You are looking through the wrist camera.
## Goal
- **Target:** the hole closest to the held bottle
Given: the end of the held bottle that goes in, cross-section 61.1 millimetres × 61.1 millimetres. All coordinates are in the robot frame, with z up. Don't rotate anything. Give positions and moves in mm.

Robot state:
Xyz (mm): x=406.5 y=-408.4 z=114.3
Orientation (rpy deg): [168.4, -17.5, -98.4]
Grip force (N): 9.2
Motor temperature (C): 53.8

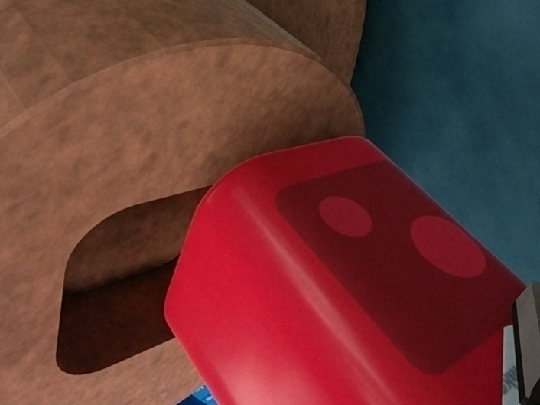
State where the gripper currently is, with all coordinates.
x=406.5 y=-408.4 z=114.3
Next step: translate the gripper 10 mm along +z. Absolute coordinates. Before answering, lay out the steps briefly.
Now at x=406.5 y=-408.4 z=114.3
Move by x=0.0 y=0.0 z=10.0
x: 406.5 + 0.0 = 406.5
y: -408.4 + 0.0 = -408.4
z: 114.3 + 10.0 = 124.3
Answer: x=406.5 y=-408.4 z=124.3
